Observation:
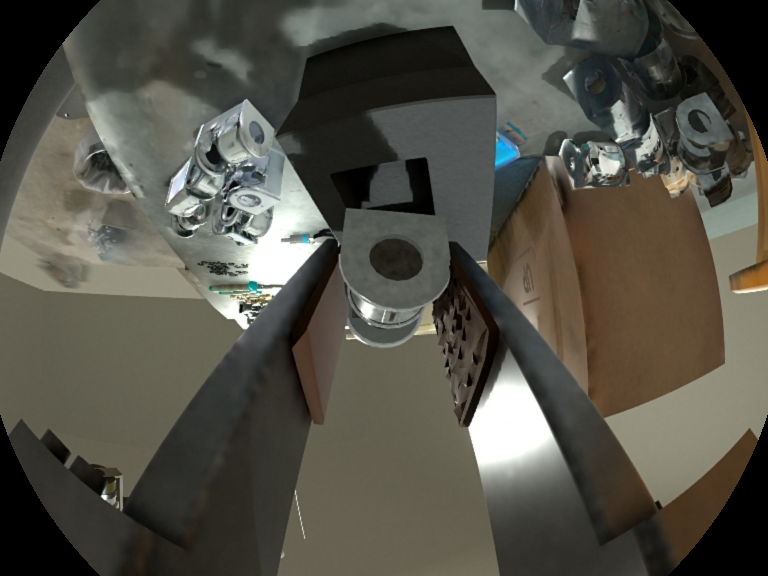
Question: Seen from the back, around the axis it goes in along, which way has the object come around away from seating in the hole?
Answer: Clockwise
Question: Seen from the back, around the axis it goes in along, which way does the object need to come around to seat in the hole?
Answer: Counterclockwise
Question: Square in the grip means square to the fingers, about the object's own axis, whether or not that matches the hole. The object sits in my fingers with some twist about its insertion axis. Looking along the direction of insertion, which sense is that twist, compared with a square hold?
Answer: Clockwise
